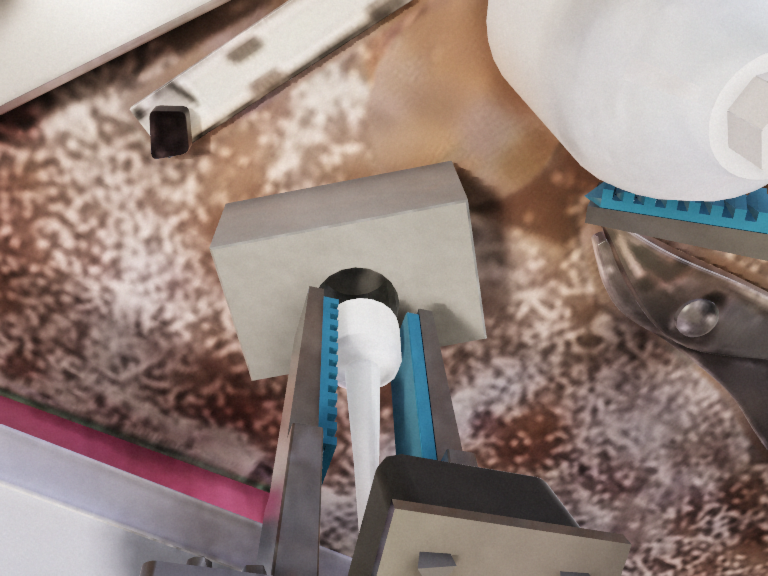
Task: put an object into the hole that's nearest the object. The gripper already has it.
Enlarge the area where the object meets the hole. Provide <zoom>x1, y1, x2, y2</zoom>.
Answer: <zoom>180, 186, 570, 576</zoom>
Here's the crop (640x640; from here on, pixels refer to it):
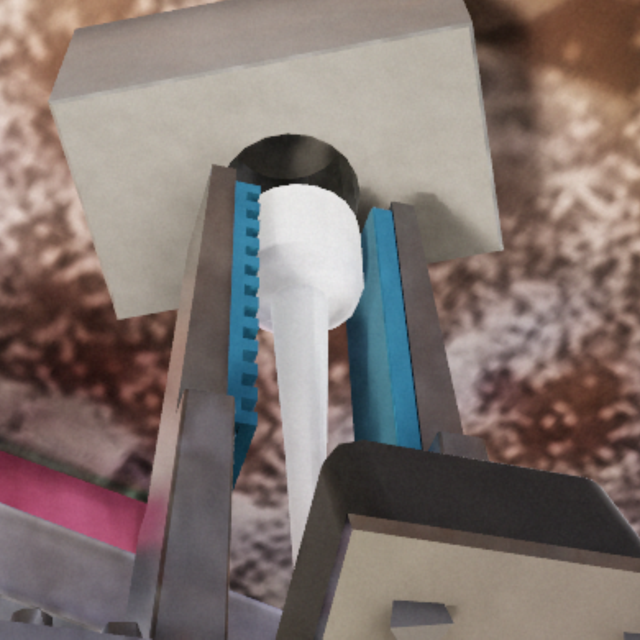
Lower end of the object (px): (296, 232)
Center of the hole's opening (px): (289, 196)
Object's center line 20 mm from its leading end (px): (300, 324)
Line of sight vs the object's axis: 40.8°
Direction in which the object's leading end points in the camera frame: [-0.05, -0.61, 0.79]
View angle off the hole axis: 29.0°
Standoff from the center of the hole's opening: 7.8 mm
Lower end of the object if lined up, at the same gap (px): (290, 221)
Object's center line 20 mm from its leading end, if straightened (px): (299, 305)
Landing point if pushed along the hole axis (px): (295, 207)
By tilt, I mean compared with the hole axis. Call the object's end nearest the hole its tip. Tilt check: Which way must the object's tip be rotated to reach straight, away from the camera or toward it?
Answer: The tip must be rotated 10.2° away from the camera.
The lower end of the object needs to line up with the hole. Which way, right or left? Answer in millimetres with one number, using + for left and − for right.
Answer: +0.8
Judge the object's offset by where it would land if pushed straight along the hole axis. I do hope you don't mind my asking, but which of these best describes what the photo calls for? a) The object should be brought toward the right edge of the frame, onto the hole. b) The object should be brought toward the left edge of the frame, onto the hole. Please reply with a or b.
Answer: b
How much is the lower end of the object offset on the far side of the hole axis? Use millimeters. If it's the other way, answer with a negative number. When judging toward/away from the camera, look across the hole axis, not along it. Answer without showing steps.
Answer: +2.0
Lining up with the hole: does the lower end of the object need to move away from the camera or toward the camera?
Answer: Toward
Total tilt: 10.2°
